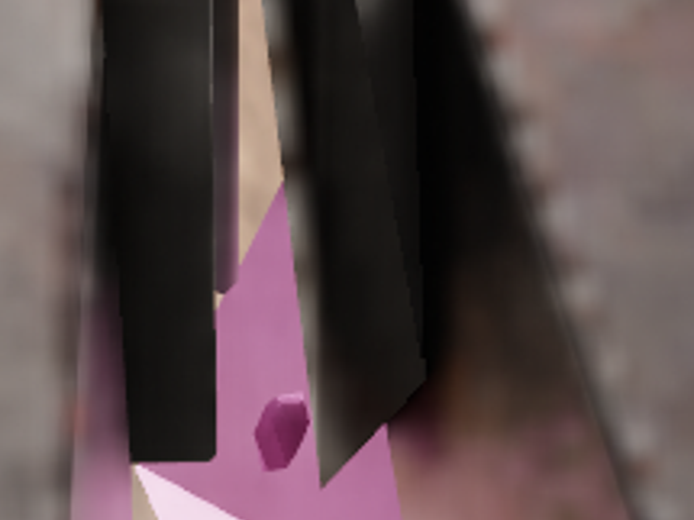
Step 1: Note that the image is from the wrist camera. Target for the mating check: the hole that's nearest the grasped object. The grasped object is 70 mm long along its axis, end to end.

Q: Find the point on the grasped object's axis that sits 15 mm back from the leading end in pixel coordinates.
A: [221, 136]
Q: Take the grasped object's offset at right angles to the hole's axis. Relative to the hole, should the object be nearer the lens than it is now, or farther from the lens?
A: Nearer
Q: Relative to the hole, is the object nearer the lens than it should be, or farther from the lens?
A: Farther
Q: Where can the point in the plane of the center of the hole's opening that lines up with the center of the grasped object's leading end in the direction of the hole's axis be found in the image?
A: [275, 422]
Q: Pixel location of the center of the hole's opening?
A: [280, 430]
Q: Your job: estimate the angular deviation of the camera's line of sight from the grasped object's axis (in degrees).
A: 34
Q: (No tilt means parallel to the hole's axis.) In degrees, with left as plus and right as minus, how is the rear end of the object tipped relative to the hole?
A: -10°
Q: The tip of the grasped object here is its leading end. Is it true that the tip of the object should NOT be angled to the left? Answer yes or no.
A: yes
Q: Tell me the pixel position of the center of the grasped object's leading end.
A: [229, 284]
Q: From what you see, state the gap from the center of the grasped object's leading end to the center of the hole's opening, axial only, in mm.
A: 17.6
